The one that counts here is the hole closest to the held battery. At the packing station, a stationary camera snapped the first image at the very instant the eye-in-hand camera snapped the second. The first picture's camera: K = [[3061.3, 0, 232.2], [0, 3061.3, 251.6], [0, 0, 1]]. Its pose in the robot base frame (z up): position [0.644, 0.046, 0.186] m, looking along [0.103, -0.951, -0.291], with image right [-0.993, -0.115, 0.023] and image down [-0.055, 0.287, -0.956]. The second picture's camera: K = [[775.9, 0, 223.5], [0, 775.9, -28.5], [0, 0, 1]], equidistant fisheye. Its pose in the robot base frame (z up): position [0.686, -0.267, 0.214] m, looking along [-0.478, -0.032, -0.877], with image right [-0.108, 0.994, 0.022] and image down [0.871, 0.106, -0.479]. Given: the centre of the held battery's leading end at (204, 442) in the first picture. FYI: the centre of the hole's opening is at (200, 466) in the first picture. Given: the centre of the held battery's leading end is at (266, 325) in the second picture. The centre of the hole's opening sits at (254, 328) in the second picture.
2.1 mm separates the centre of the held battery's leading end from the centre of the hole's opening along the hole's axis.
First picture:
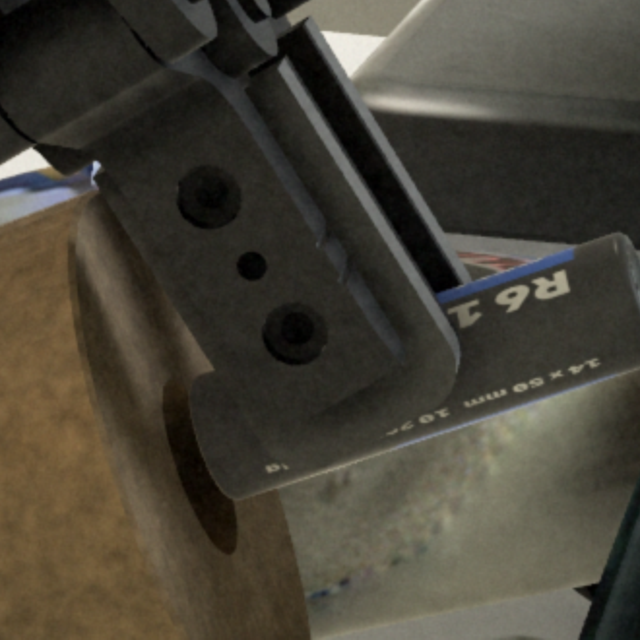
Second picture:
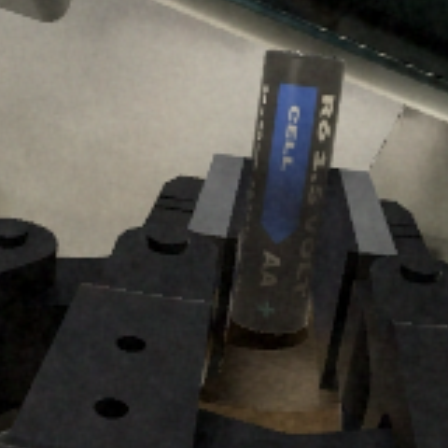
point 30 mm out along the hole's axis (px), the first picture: (461, 373)
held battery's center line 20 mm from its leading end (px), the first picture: (379, 383)
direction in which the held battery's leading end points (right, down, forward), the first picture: [-0.92, 0.32, 0.23]
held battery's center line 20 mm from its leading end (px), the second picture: (282, 219)
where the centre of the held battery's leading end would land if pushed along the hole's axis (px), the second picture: (265, 335)
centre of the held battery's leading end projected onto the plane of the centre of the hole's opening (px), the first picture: (187, 448)
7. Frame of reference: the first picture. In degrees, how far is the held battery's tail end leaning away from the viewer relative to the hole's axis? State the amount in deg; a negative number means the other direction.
-1
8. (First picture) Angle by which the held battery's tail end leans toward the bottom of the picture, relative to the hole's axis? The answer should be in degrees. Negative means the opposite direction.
1
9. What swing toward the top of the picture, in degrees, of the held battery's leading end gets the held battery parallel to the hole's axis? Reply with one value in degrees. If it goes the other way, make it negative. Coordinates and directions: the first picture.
-1
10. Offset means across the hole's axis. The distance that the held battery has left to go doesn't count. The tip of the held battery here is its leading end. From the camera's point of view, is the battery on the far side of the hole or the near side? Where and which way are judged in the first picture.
The near side
